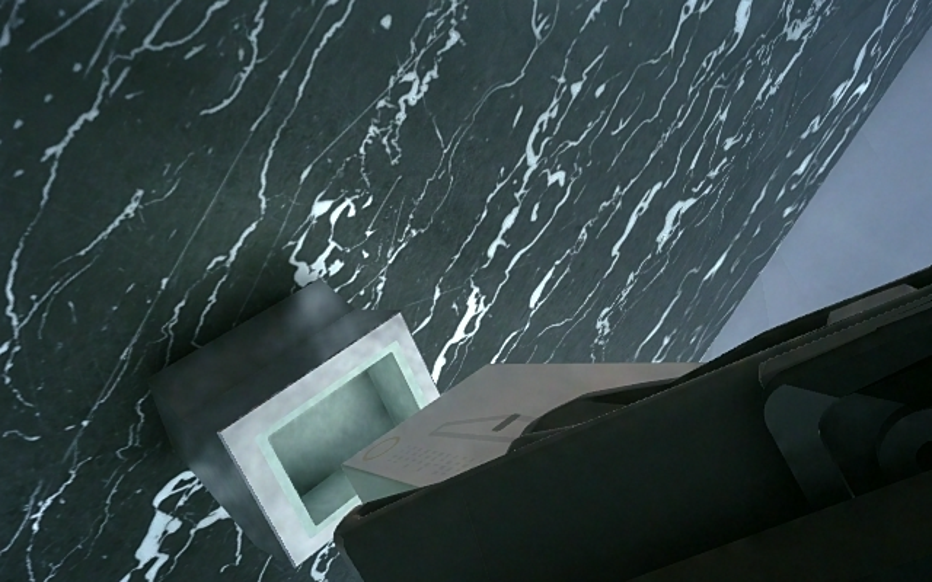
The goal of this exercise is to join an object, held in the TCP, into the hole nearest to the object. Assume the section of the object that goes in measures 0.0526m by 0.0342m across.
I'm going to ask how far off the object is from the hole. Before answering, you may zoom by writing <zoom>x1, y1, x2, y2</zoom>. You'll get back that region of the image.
<zoom>160, 122, 620, 582</zoom>
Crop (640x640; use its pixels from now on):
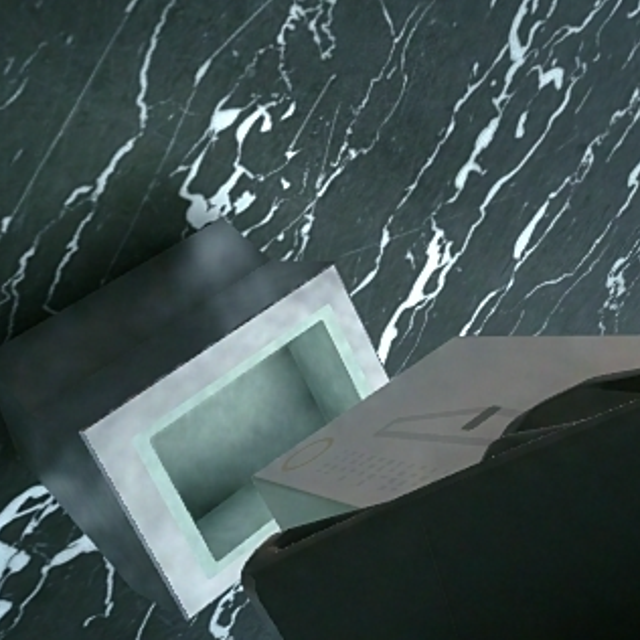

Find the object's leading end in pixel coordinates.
(396, 474)

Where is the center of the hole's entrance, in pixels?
(270, 437)

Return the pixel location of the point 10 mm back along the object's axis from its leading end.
(417, 479)

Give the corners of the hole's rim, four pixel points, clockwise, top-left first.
(147, 439), (322, 318), (379, 436), (216, 563)

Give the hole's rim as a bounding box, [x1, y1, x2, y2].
[147, 318, 379, 563]

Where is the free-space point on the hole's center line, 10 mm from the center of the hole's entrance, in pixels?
(290, 442)

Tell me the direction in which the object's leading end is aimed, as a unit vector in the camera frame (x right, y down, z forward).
[-0.44, 0.07, 0.90]

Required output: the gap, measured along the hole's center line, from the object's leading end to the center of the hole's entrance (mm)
72

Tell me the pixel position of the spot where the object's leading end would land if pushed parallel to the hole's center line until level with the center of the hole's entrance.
(234, 430)

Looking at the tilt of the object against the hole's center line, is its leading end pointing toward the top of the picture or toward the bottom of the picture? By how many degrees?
1° down

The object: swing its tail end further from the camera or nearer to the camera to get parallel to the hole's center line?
further

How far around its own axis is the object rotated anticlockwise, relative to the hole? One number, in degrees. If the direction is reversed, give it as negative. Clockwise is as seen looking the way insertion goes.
0

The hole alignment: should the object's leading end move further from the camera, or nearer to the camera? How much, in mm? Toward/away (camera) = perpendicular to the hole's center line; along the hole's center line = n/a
10 mm further

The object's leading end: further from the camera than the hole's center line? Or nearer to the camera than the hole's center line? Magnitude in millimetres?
10 mm nearer
